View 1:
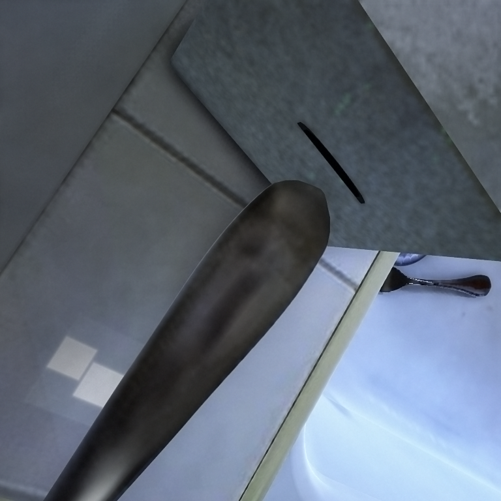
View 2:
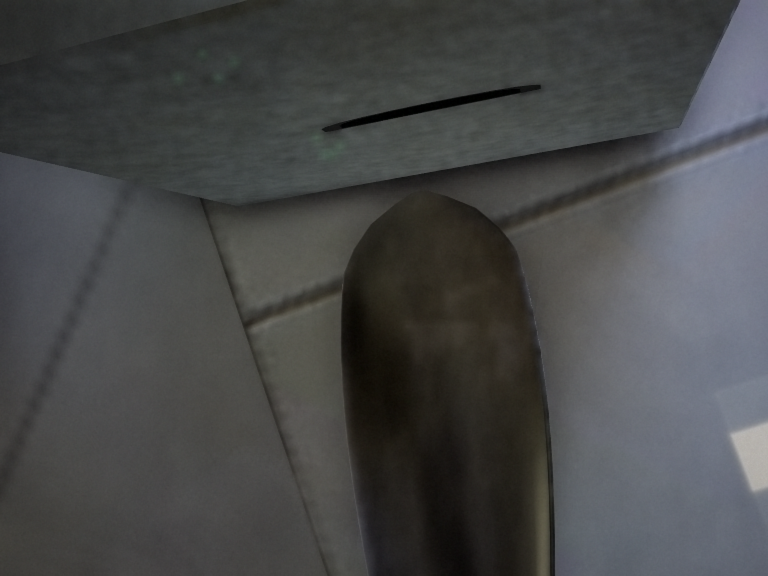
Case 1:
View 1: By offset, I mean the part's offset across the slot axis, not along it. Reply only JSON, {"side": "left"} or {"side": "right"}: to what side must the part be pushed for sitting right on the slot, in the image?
{"side": "left"}

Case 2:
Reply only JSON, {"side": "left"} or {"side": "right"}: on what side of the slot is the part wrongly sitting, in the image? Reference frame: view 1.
{"side": "right"}

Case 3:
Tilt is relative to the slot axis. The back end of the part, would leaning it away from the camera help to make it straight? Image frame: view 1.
Yes

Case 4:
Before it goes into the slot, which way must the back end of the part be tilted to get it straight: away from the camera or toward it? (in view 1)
The back end must be tilted 7° away from the camera.

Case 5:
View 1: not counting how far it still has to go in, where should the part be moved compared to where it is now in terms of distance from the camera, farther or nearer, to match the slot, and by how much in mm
farther, 7.0 mm

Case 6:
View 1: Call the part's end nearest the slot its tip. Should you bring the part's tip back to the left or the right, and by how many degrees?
The right, 3°

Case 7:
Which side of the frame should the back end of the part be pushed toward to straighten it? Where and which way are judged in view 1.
Left

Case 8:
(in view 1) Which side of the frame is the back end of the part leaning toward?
Right
